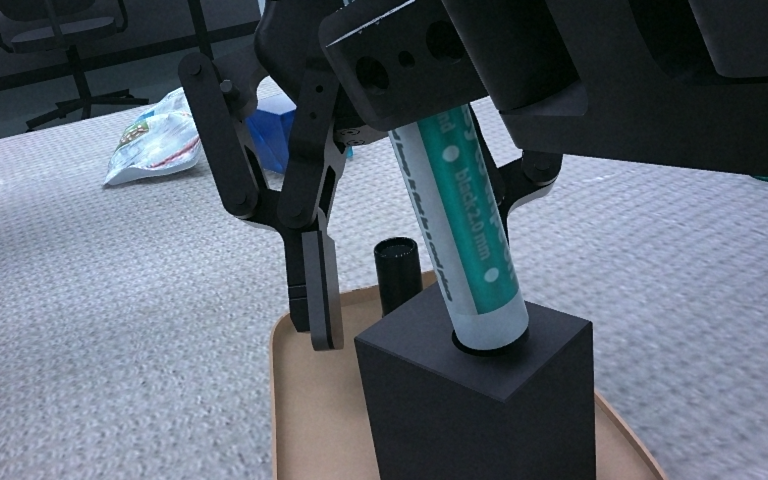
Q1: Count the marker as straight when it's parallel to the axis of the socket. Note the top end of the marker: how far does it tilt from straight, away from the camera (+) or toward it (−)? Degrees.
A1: -3.9°
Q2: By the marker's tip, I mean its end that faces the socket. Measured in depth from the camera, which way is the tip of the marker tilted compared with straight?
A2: Away from the camera
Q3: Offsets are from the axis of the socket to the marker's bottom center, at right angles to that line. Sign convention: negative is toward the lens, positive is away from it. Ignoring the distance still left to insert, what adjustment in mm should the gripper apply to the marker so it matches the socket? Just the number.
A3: 4
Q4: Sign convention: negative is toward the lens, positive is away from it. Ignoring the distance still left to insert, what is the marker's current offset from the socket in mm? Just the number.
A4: -4
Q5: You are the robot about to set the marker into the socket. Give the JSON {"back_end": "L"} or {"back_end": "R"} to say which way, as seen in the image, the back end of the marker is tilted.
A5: {"back_end": "L"}
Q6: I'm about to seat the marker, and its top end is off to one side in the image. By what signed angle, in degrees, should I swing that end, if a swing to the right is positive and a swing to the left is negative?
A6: 9.7°
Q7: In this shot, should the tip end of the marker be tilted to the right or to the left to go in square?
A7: It should be tilted to the left.
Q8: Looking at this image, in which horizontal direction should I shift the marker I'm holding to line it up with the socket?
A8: To the left.
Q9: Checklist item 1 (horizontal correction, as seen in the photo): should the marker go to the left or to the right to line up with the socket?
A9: Left
